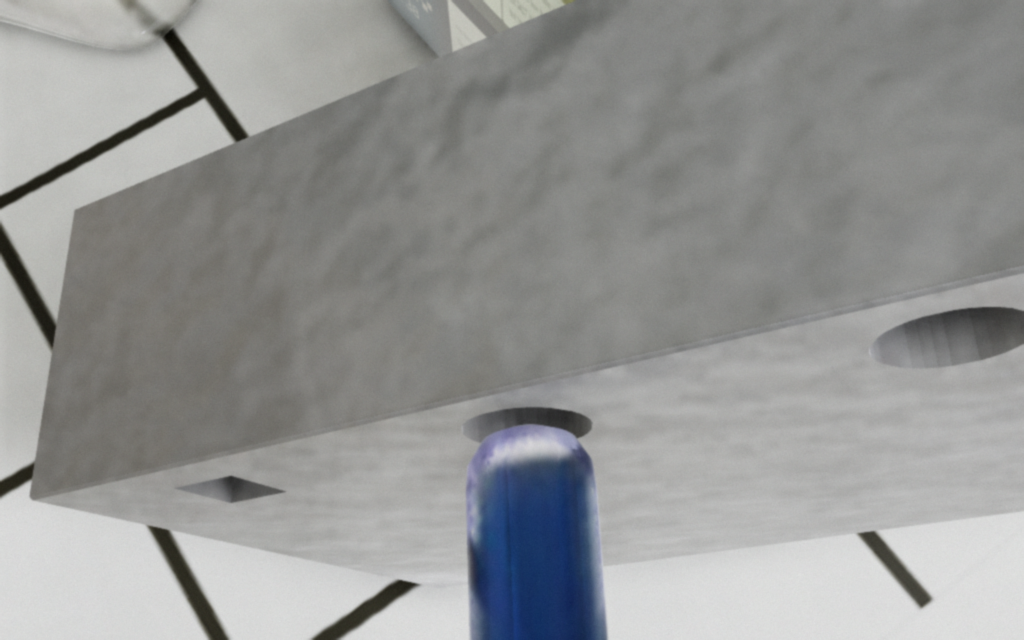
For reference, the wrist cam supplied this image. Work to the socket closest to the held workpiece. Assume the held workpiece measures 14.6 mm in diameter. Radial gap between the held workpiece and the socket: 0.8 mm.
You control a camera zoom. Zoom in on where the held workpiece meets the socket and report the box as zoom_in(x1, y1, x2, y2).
zoom_in(330, 240, 730, 640)
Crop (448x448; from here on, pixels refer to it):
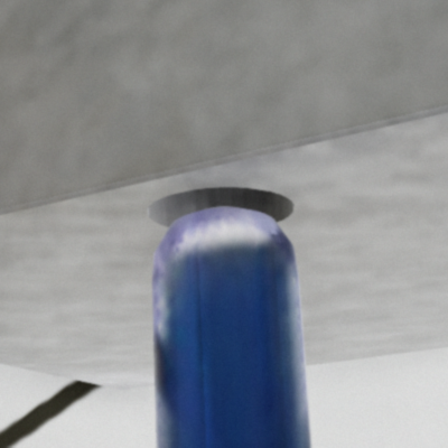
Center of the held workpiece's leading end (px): (222,217)
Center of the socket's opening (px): (220,211)
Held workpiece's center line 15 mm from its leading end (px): (229,363)
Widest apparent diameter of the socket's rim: 146 px
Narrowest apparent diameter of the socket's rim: 45 px
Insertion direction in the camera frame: [-0.03, -0.92, 0.40]
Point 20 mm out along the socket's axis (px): (227,396)
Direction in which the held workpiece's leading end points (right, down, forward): [-0.04, -0.89, 0.46]
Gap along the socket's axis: 4 mm
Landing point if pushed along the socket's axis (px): (220,184)
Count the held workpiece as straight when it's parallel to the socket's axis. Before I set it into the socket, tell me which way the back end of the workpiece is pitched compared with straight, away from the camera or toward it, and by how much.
Toward the camera by 4°
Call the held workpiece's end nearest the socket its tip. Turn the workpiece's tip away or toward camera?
toward
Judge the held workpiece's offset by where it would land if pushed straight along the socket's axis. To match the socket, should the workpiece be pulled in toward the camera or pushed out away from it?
Pushed out
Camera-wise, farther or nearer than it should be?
Nearer
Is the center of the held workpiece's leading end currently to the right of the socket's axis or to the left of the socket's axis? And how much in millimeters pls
0 mm
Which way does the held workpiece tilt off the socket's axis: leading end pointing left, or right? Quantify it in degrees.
1° left
